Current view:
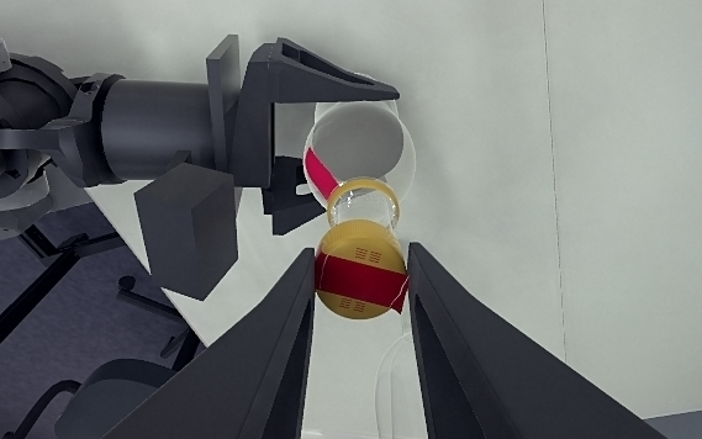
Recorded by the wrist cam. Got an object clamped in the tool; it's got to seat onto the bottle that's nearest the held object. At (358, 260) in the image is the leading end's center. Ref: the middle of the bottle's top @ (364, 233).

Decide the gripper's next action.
Swing the object's rear end 15° farther from the camera, pivoting on its leading end. Shift the object 2.6 mm right and 4.9 mm farther from the camera. Then push it straight on.

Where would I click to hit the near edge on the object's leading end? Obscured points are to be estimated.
(356, 219)

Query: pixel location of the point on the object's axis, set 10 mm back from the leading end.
(359, 275)

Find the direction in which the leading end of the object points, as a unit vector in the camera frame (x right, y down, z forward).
[0.00, -0.21, 0.98]

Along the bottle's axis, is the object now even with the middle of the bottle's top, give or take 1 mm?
No

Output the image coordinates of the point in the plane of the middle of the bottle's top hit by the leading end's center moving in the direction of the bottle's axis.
(357, 223)

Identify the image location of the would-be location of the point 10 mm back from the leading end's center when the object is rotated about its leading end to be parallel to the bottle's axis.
(359, 282)

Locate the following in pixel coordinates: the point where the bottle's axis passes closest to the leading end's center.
(366, 270)
